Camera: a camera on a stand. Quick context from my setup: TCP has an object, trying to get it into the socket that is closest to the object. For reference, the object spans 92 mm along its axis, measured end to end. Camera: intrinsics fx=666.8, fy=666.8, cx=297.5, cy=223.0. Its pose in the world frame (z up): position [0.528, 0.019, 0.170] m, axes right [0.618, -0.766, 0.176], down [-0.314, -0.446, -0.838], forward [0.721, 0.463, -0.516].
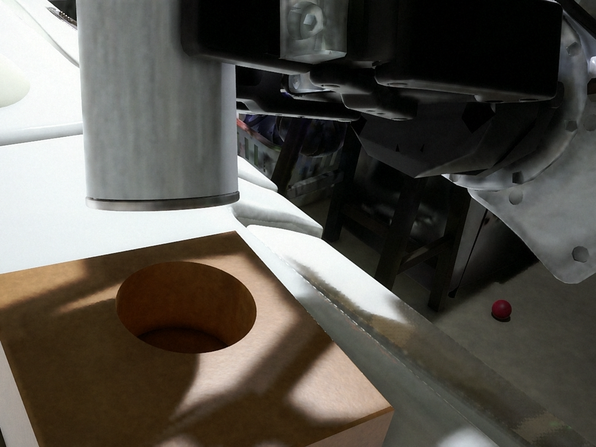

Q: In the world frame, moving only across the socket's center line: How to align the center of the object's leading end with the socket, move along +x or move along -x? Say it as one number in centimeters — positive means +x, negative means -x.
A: 0.70

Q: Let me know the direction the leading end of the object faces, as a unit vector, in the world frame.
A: [-0.20, -0.39, -0.90]

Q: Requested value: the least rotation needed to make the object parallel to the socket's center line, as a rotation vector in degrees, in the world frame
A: [23, -12, 0]

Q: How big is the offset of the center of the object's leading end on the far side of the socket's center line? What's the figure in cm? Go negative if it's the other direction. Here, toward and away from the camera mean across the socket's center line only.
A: -0.06

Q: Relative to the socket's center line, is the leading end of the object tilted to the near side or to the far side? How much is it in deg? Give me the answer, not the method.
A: 25° to the near side

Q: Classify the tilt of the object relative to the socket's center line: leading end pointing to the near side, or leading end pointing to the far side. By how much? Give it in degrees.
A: 25° to the near side

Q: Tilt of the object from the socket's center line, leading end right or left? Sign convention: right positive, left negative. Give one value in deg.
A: 8

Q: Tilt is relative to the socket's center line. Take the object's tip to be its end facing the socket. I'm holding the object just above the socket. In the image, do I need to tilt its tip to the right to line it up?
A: No

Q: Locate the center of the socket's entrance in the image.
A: (187, 303)

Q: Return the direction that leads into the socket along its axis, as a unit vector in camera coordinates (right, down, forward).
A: [-0.18, 0.84, 0.52]

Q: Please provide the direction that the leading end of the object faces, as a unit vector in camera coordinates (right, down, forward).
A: [0.02, 0.99, 0.14]

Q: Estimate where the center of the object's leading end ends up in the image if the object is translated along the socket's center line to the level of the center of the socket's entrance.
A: (155, 302)

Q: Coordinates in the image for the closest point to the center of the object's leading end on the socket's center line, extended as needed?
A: (198, 205)

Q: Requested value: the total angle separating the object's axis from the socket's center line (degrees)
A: 26
